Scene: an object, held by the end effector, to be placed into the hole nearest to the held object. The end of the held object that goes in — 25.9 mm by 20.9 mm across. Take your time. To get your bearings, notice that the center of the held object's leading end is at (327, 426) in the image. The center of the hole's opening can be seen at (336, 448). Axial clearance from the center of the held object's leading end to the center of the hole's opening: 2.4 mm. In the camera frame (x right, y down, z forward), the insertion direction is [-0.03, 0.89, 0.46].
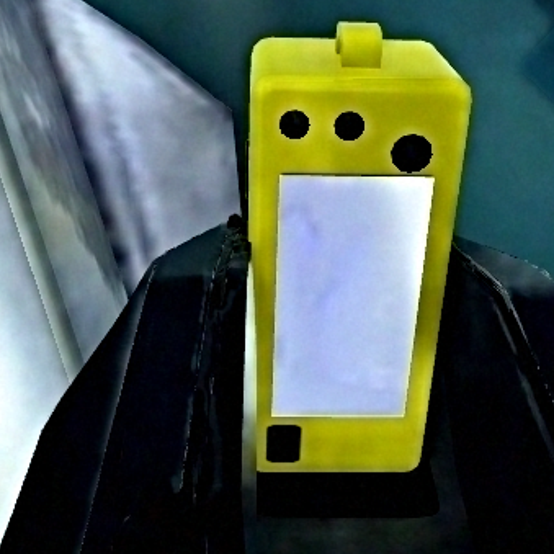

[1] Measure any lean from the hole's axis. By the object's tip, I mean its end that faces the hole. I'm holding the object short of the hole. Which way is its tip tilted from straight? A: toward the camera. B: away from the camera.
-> A
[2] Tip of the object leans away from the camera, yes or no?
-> No
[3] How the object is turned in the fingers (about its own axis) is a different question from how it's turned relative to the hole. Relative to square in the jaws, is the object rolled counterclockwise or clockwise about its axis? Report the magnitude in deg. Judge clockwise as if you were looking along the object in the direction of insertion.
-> 2° counterclockwise
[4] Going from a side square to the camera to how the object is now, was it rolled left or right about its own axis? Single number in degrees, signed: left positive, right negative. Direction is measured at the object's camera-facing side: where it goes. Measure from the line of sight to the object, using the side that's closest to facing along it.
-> -8
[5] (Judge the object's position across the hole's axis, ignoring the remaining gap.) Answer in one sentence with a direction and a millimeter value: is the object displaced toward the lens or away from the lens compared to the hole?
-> It is displaced 2.0 mm away from the lens.
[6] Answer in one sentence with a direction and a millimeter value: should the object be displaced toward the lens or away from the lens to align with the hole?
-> It should be displaced 2.0 mm toward the lens.
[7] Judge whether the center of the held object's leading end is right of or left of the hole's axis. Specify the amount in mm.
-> 1.9 mm left
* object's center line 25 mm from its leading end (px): (336, 294)
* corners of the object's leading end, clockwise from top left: (248, 382), (395, 382), (419, 477), (246, 477)
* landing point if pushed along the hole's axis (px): (326, 436)
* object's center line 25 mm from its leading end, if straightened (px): (337, 302)
